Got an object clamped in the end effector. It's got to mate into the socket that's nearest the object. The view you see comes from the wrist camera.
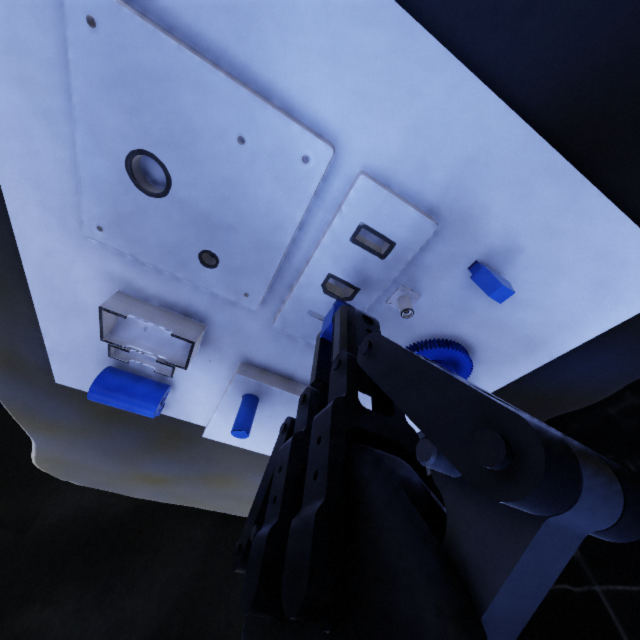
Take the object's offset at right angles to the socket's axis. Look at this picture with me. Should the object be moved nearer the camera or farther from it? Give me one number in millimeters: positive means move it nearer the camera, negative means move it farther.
+3 mm

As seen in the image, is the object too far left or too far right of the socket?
Too far right
